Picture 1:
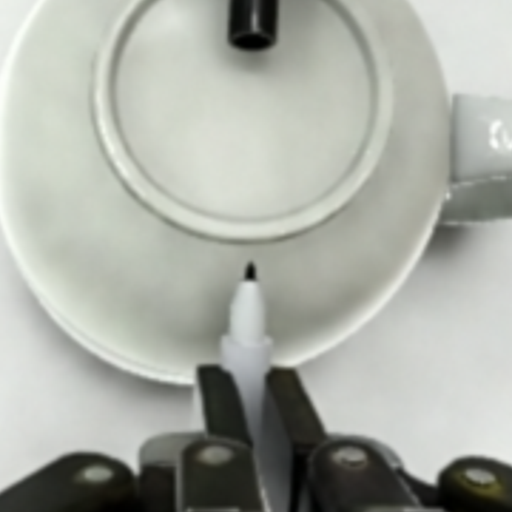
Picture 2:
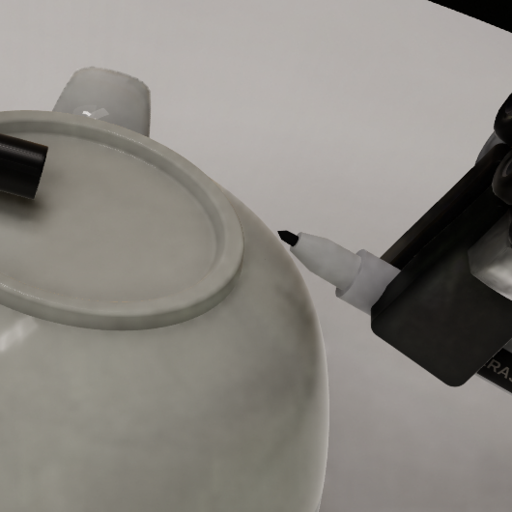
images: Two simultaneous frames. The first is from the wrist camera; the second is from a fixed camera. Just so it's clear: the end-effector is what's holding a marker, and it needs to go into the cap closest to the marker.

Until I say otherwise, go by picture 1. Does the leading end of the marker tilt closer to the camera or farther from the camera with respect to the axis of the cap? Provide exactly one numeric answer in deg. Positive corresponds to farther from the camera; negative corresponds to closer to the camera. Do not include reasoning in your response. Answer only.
-19

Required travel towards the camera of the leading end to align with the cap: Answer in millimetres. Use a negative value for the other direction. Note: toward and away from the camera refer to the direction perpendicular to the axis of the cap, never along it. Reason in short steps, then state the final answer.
Picture 1: leading end at (251, 260), cap at (251, 41)
Picture 2: leading end at (277, 231), cap at (41, 173)
Let g be the gap along the axis, d the offset away from picture 1's camera, and s the offset to the right in picture 1
s ≈ 2.0 mm
In picture 1 it looks 40.6 mm out along the axis: 0.92 g + 0.4 d = 40.6
In picture 2 it looks -1.1 mm across the axis (down is positive): 0.75 d - 0.67 s = -1.1
Solving: g = 44.0 mm, d = 0.3 mm
Answer: +0.3

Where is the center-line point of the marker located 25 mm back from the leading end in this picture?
(244, 381)

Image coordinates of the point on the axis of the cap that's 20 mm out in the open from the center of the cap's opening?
(247, 139)

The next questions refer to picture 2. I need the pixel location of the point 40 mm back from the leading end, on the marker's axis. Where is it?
(459, 335)

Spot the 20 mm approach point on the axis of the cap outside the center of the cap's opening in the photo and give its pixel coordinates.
(147, 202)

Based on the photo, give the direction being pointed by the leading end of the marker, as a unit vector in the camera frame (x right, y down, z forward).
[-0.85, -0.49, -0.19]

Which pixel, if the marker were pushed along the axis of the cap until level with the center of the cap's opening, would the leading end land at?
(43, 167)

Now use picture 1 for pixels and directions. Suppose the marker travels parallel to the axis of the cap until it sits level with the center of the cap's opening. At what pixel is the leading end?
(261, 42)
